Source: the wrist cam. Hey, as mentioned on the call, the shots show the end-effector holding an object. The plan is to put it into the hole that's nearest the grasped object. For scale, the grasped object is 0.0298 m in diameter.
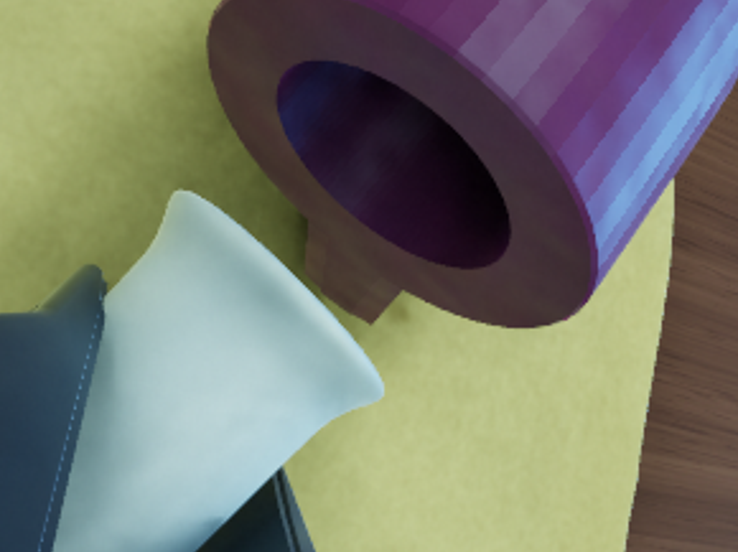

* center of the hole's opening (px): (390,168)
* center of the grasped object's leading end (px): (283,289)
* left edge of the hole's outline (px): (280,78)
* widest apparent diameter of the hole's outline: 285 px
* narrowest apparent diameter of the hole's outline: 132 px
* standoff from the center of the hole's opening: 18.5 mm
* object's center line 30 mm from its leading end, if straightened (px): (96,511)
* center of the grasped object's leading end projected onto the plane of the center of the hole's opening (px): (386,166)
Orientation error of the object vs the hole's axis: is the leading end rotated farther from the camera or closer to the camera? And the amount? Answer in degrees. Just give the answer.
closer, 14.2°
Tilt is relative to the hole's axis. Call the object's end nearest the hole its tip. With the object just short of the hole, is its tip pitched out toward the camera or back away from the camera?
Out toward the camera
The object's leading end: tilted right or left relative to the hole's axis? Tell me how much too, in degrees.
right, 4.7°
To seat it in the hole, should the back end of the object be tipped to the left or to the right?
right
